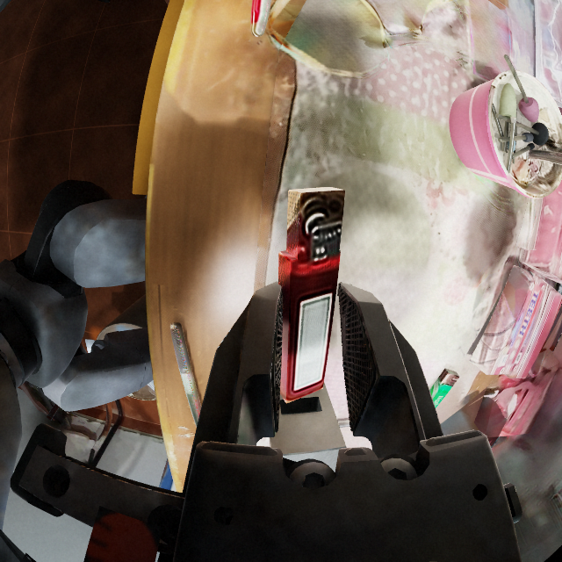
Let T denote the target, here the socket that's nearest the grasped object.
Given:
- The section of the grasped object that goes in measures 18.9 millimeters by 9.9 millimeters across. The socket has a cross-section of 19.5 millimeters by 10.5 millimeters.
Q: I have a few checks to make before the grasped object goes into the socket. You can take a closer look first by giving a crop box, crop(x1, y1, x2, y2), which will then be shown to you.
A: crop(210, 230, 450, 470)
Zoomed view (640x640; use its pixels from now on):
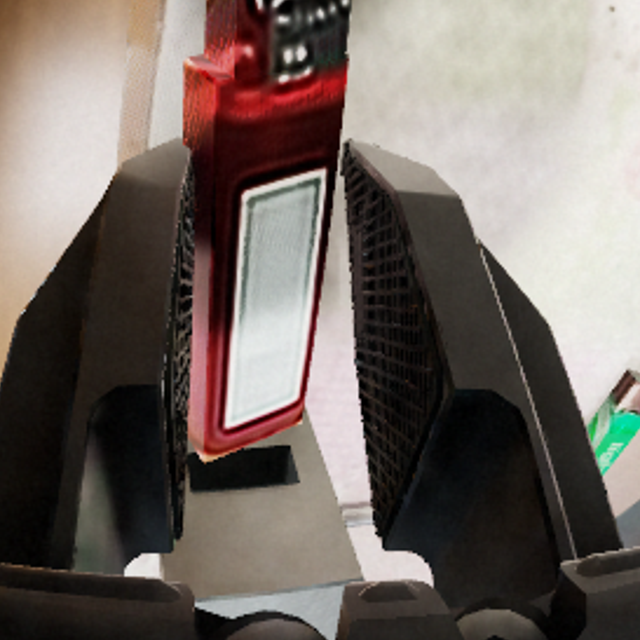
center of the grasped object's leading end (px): (241, 427)
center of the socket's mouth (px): (242, 468)
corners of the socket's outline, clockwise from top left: (185, 453), (289, 444), (301, 483), (190, 493)
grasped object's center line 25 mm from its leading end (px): (248, 318)
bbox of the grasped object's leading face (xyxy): [179, 392, 303, 465]
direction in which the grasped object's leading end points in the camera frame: [0.00, 0.90, 0.44]
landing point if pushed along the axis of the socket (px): (239, 470)
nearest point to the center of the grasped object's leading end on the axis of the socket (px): (244, 425)

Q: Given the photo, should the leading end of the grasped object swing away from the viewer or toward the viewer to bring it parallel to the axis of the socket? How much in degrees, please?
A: 6° toward

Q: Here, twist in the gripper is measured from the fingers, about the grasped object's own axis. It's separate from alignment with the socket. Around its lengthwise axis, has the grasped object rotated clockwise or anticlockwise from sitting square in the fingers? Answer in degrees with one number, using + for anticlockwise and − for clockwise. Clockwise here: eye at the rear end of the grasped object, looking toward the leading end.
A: 27

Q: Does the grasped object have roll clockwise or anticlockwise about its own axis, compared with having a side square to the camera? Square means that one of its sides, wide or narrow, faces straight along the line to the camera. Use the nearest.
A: anticlockwise

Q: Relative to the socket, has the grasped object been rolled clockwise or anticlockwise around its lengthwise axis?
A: anticlockwise
